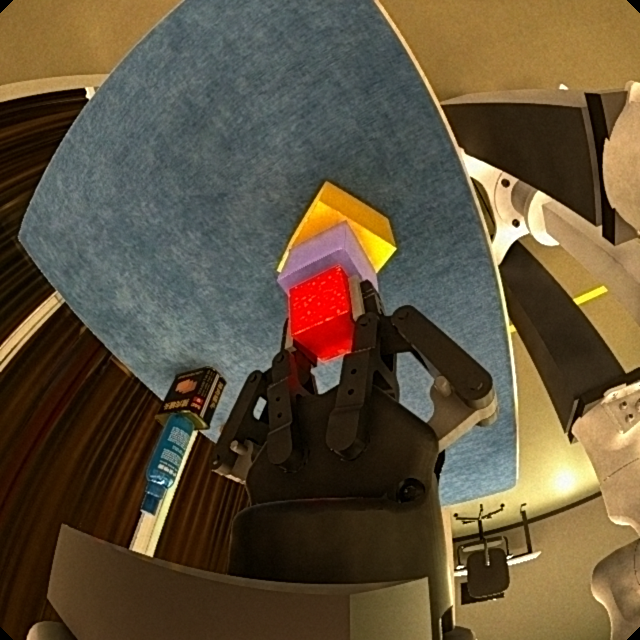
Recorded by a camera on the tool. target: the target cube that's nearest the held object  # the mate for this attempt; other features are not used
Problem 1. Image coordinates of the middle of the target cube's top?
(328, 294)

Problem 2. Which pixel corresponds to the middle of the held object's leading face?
(327, 293)

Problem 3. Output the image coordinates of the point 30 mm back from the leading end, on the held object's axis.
(333, 332)

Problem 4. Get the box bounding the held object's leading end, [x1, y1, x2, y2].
[288, 263, 364, 318]

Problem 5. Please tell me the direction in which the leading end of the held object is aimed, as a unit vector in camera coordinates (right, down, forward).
[-0.09, -0.78, 0.62]

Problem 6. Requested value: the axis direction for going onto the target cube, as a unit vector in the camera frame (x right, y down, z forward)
[0.10, -0.62, 0.78]

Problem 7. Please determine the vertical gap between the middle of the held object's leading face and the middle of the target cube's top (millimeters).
7 mm

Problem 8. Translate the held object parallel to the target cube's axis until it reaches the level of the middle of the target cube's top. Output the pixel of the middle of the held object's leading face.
(328, 287)

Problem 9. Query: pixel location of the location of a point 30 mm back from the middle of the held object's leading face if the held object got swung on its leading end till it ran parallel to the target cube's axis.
(323, 323)

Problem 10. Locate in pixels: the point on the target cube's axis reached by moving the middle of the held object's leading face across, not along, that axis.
(328, 300)

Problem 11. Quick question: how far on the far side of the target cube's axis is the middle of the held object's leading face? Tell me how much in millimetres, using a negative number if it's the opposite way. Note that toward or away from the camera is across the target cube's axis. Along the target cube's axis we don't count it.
-5

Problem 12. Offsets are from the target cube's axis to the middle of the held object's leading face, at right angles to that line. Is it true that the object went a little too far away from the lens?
No

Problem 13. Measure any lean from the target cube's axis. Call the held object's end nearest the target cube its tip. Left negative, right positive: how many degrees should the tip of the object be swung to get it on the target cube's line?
12°

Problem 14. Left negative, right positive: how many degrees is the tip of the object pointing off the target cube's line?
-12°

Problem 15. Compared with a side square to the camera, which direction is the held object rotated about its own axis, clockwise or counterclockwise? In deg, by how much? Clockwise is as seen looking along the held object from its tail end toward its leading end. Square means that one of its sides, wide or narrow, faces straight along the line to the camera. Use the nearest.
Counterclockwise, 23 degrees

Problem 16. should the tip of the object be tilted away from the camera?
yes

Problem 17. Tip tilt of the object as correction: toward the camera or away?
As correction, the tip should be tilted 12° away from the camera.

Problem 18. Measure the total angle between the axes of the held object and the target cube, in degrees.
17 degrees
